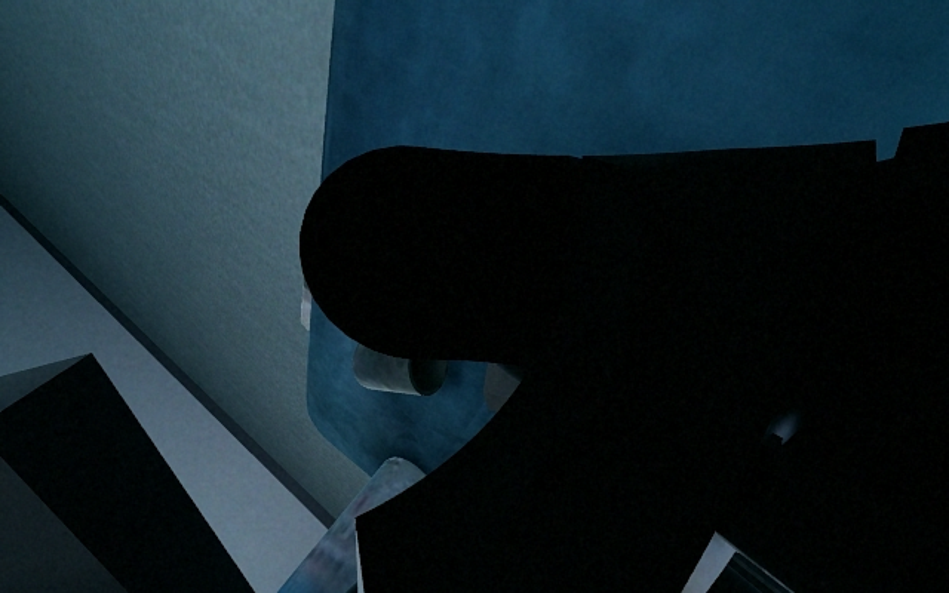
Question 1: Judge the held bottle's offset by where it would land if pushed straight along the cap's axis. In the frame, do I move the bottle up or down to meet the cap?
up
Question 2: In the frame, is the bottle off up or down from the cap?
down
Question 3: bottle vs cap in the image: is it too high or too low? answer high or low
low
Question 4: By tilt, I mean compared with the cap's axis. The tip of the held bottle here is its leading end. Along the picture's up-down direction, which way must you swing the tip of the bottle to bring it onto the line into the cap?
Downward
